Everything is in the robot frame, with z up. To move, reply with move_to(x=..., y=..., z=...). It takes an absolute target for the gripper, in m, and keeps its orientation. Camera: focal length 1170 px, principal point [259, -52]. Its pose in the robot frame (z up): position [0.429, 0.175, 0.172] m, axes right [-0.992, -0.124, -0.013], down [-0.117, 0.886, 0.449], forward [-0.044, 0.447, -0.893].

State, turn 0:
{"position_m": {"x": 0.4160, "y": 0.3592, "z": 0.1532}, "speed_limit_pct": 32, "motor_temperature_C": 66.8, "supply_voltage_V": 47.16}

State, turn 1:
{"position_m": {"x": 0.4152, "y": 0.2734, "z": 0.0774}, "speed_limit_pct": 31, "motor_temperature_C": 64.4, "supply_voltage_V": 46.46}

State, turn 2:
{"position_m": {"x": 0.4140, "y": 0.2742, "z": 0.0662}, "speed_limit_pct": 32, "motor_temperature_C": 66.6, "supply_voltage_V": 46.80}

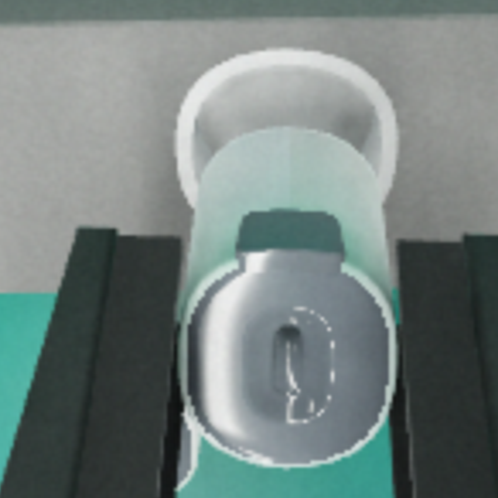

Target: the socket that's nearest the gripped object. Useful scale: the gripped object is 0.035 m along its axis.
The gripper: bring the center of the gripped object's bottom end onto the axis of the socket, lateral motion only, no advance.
move_to(x=0.4148, y=0.2694, z=0.0662)
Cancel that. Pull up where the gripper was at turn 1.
{"x": 0.4152, "y": 0.2734, "z": 0.0774}
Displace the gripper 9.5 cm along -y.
move_to(x=0.4140, y=0.1792, z=0.0662)
